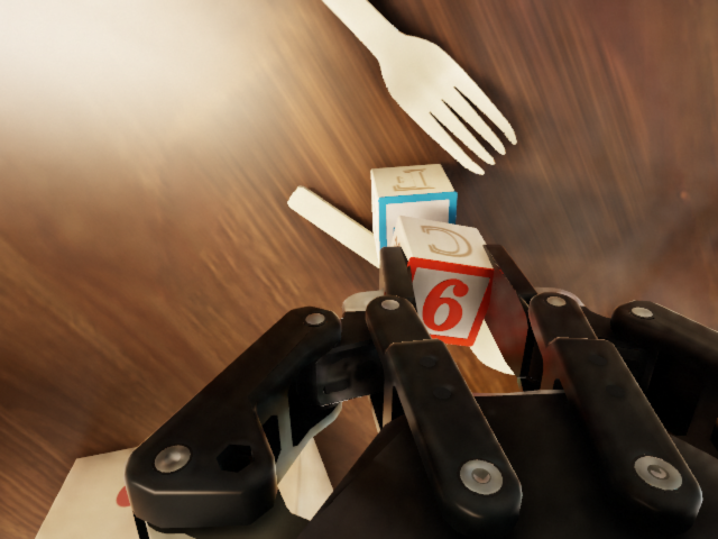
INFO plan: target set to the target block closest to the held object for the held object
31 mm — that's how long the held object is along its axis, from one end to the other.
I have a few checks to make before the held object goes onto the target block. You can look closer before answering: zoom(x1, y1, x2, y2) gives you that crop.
zoom(350, 130, 540, 320)
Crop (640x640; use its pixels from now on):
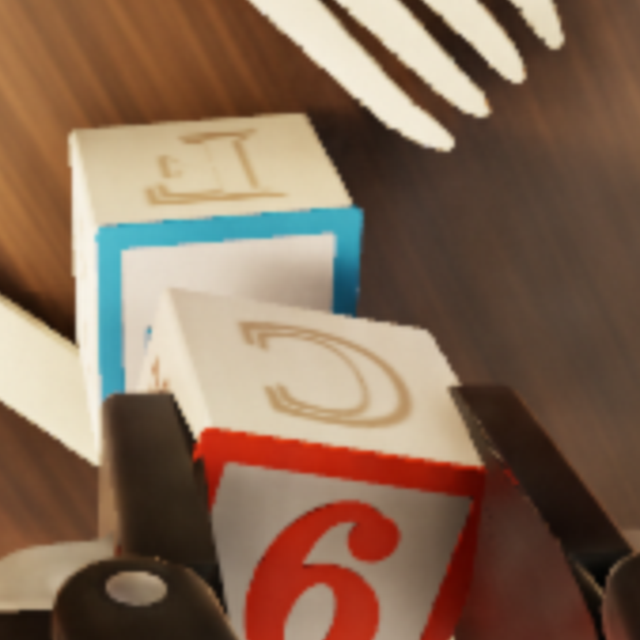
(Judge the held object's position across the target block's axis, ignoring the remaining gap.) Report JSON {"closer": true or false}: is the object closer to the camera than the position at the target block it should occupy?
{"closer": false}
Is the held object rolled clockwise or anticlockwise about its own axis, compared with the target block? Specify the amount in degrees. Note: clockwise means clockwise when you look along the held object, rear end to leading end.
15 deg clockwise
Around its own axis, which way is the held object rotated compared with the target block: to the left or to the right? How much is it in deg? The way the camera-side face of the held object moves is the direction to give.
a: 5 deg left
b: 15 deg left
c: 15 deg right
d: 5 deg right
c
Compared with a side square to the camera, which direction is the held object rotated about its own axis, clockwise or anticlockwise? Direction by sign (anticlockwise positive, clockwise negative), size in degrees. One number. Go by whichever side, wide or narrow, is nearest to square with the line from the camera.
-29
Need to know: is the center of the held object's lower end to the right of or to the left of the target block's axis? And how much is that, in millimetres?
0.5 mm right
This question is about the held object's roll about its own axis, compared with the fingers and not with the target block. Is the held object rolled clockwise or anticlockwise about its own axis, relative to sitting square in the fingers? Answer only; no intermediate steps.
clockwise
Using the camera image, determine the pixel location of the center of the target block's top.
[226, 337]
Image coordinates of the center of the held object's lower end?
[261, 429]
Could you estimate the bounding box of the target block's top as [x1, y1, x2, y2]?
[87, 207, 363, 459]
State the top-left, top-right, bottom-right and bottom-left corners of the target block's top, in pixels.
[87, 227], [363, 207], [355, 439], [98, 459]
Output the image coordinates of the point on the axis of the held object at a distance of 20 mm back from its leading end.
[291, 529]
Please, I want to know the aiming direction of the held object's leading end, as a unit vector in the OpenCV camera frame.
[-0.03, -0.50, 0.86]
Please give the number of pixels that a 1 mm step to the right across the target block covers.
9.2
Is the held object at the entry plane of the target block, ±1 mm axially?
no
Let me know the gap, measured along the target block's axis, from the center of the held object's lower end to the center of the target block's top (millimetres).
10.5
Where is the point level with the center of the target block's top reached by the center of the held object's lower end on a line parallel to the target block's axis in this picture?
[246, 384]
